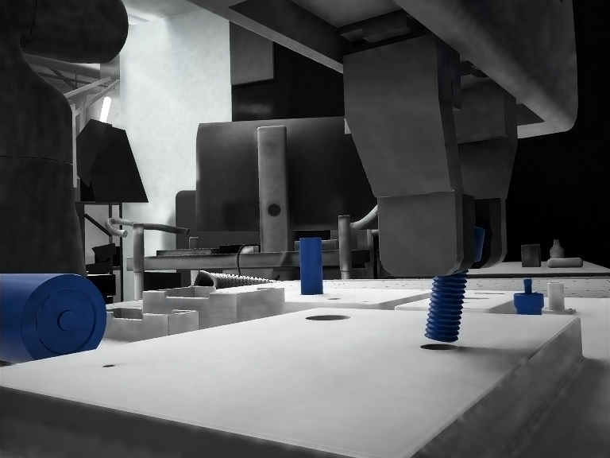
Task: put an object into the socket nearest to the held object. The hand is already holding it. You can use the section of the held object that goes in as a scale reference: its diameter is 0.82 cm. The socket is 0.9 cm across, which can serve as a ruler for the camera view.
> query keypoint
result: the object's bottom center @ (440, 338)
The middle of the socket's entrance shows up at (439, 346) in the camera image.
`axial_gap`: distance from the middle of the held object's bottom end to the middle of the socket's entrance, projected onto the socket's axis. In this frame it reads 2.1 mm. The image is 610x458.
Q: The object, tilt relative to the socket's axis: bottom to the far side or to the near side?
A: far side
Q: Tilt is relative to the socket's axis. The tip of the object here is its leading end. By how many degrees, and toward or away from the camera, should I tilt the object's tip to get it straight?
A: 4.0 degrees, toward the camera.
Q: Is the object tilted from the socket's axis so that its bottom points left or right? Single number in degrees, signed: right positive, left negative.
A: -10.5
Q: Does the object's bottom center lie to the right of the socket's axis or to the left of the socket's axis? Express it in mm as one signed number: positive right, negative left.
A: 0.5
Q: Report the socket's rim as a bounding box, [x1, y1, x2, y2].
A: [421, 343, 458, 349]
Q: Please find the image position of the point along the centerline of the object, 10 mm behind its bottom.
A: (446, 298)
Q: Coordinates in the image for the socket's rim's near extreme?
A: (439, 349)
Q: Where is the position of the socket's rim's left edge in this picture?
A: (420, 346)
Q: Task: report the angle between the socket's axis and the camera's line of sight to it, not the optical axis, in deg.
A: 80.4
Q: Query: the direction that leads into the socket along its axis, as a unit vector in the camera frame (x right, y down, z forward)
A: [0.03, 1.00, -0.04]
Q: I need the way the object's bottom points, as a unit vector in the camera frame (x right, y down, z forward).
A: [-0.13, 0.99, 0.07]
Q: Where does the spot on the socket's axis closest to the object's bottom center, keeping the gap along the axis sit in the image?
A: (438, 338)
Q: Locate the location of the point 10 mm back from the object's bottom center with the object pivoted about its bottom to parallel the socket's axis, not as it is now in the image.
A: (439, 297)
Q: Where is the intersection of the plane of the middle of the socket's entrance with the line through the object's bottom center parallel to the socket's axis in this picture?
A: (441, 346)
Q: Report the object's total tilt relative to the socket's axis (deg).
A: 11.3
